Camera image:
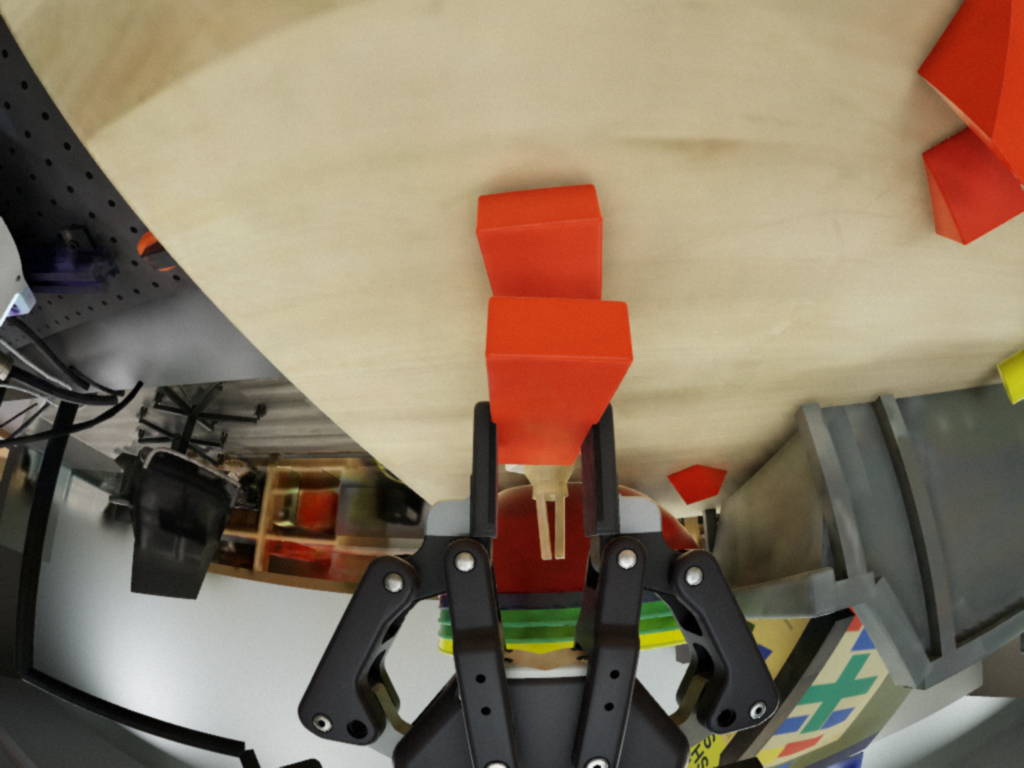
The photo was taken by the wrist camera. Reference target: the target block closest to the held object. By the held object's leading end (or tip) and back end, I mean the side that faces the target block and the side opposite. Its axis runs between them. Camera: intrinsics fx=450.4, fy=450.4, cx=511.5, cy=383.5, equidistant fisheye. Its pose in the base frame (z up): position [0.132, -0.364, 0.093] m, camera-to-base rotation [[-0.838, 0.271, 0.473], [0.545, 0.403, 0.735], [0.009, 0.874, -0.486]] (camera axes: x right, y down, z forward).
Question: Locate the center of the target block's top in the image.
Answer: (552, 336)

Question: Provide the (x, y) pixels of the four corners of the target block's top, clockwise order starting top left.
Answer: (472, 230), (605, 217), (598, 399), (521, 404)

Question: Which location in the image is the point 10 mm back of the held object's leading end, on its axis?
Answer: (543, 414)

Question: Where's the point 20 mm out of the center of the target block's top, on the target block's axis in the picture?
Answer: (556, 394)

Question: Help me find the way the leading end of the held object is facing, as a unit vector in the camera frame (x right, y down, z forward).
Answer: [0.02, -0.92, 0.40]

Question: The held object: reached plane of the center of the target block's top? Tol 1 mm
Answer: No

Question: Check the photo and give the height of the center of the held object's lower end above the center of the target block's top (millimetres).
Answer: 14 mm

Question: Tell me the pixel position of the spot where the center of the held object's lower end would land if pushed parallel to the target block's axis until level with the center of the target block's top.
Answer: (541, 344)

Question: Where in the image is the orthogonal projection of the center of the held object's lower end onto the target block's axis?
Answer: (555, 374)

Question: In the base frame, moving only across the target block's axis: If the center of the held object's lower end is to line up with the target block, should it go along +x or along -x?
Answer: -x

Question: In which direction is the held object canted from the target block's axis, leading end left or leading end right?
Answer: Right

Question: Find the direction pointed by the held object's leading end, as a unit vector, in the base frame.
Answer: [-0.08, -0.06, -0.99]

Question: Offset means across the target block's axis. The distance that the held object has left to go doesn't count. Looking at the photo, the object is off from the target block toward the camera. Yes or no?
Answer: No

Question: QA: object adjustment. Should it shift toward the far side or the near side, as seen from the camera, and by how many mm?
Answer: Near side, 4 mm

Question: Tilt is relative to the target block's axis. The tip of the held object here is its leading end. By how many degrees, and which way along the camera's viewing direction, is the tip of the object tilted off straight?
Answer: 5° toward the camera

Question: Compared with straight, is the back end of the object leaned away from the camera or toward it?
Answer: Away from the camera

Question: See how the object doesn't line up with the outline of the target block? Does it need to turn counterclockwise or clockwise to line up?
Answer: counterclockwise

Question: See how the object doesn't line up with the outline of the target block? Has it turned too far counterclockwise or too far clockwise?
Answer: clockwise

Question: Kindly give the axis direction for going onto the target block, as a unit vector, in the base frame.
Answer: [0.00, 0.00, -1.00]

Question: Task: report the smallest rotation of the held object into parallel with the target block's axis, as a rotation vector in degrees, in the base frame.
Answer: [4, -5, 0]

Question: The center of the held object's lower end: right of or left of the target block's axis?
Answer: Left
